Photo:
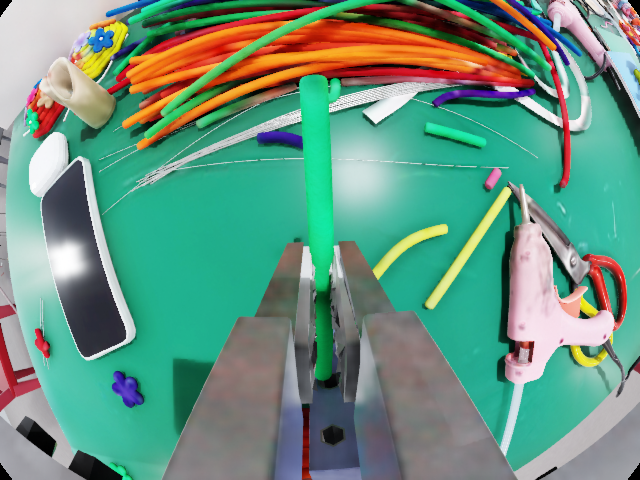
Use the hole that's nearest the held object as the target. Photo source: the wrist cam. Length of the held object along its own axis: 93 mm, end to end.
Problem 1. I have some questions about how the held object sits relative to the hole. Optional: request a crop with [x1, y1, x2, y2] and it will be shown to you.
[270, 300, 370, 400]
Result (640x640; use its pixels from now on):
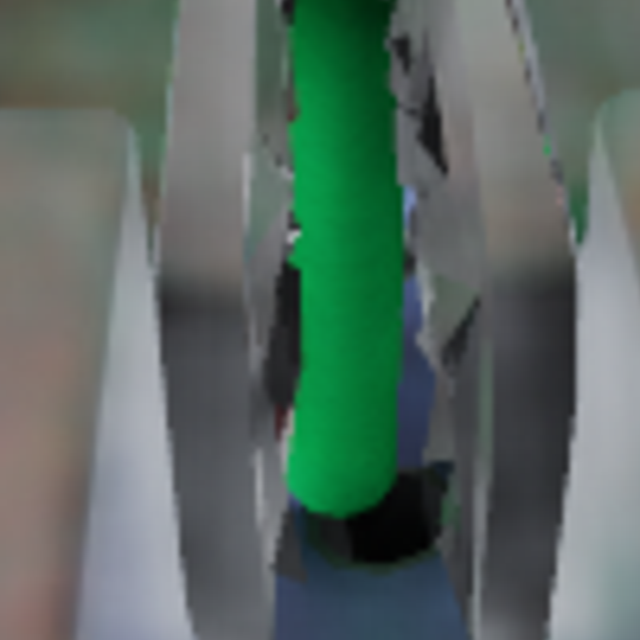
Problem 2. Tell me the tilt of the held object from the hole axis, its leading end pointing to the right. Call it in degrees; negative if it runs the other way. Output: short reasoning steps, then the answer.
Leading end at (340, 485)
30 mm back along its center line: (327, 89)
If it were straight, that would be at (272, 64)
The difference has a component of 50.2 px to the right
At about 21.71 px/mm, that's 50.2 / 21.71 = 2.3 mm
Its tail end leans asin(2.3 / 30) = 4° that way, so its leading end points to the left
=> -4
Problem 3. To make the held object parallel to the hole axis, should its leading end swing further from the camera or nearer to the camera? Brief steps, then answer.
Leading end at (340, 485)
30 mm back along its center line: (327, 89)
If it were straight, that would be at (272, 64)
The difference has a component of 29.2 px nearer to the camera
At about 12.26 px/mm, that's 29.2 / 12.26 = 2.4 mm
Its tail end leans asin(2.4 / 30) = 5° that way, so its leading end points further from the camera
=> nearer
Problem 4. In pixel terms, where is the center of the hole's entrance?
(382, 516)
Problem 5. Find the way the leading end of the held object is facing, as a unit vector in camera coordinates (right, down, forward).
[0.03, 0.91, 0.41]
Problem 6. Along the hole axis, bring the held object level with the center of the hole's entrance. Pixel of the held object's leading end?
(345, 514)
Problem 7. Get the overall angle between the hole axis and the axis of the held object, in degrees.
6°
